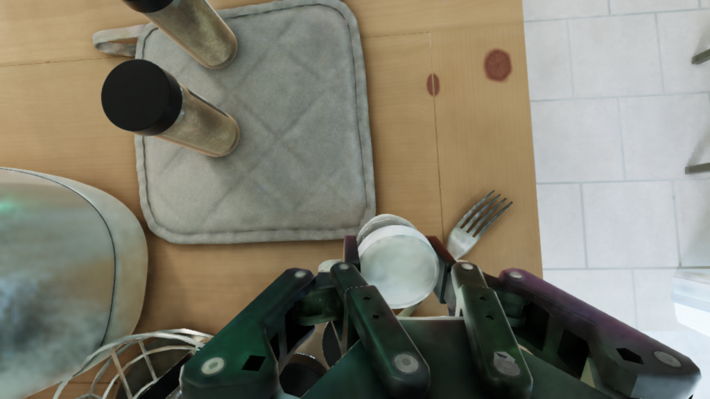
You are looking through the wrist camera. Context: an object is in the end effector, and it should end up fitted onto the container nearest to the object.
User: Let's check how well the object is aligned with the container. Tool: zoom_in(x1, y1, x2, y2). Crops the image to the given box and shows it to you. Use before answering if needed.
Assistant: zoom_in(310, 210, 450, 350)
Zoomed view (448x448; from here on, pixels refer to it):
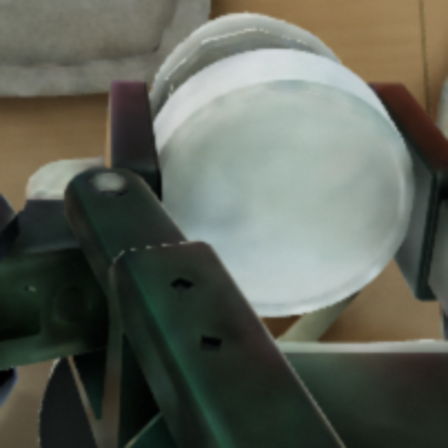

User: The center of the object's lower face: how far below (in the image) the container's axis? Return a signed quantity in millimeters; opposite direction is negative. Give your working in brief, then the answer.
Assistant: Leading end at (269, 164), container at (255, 132)
Gap along the axis ≈ 9.7 mm
Pushed straight on, it lands at (266, 155)
Its miss has a component of 22.7 px down in the image
Scale that way ≈ 5.75 px/mm
Offset = 22.7 / 5.75 = 3.9 mm
Final answer: 3.9

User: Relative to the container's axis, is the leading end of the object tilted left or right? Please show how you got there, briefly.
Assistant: Leading end at (269, 164)
10 mm back along its center line: (280, 197)
If it were straight, that would be at (273, 175)
The difference has a component of 7.1 px right
At about 6.54 px/mm, that's 7.1 / 6.54 = 1.1 mm
Its back end leans asin(1.1 / 10) = 6° that way, so its leading end points left
Final answer: Left

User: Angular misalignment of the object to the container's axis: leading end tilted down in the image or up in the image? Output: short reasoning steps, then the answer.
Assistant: Leading end at (269, 164)
10 mm back along its center line: (280, 197)
If it were straight, that would be at (273, 175)
The difference has a component of 22.5 px down in the image
At about 6.54 px/mm, that's 22.5 / 6.54 = 3.4 mm
Its back end leans asin(3.4 / 10) = 20° that way, so its leading end points up in the image
Final answer: Up

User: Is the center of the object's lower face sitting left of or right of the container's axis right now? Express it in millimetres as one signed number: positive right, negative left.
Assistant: 2.0

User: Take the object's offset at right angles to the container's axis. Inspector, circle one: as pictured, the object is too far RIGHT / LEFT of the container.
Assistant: Right

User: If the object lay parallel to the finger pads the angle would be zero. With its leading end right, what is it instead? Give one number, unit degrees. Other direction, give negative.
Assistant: 0

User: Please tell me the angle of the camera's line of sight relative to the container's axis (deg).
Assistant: 8

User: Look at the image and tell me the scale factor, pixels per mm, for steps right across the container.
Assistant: 5.7

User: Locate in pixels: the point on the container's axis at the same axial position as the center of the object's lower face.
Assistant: (257, 140)

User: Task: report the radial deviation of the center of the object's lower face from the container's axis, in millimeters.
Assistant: 4.4
